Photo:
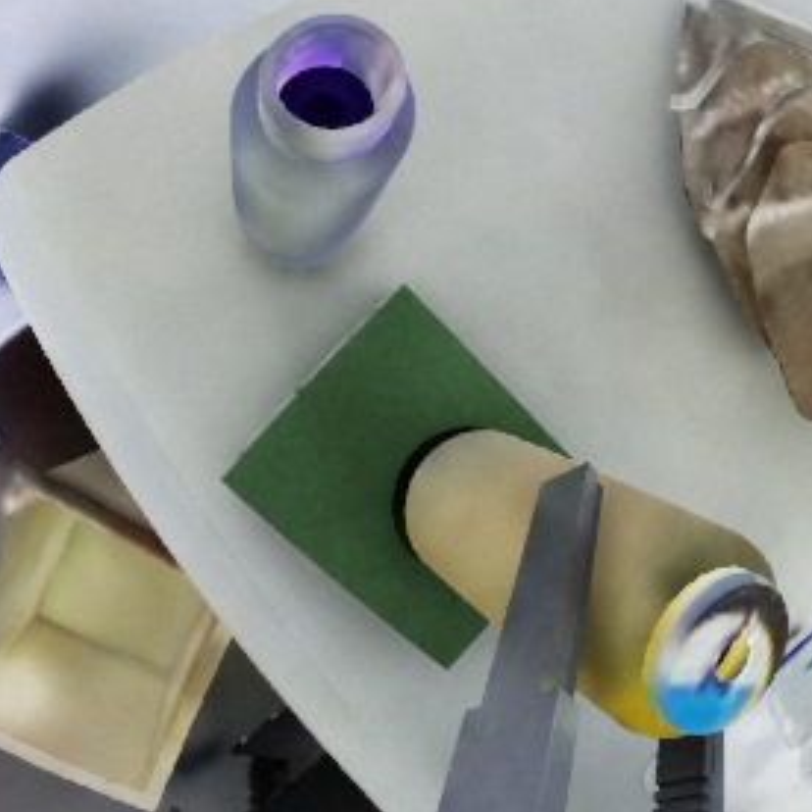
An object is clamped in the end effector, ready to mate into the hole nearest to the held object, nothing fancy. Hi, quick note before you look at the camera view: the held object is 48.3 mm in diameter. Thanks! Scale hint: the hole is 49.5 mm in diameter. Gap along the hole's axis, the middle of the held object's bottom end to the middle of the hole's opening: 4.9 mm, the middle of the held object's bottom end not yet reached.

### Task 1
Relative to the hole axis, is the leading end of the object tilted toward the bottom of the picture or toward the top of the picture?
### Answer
up

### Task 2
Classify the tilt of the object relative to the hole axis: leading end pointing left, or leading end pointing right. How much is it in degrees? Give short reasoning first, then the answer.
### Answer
Leading end at [473, 504]
50 mm back along its center line: [555, 553]
If it were straight, that would be at [529, 539]
The difference has a component of 27.3 px right
At about 3.7 px/mm, that's 27.3 / 3.7 = 7.4 mm
Its tail end leans asin(7.4 / 50) = 9° that way, so its leading end points left
=> 9° left
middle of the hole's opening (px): [468, 503]
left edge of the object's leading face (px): [403, 512]
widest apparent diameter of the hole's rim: 154 px
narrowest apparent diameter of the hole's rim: 145 px
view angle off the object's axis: 29°
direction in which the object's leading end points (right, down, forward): [-0.51, -0.24, 0.83]
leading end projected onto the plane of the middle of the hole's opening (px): [469, 501]
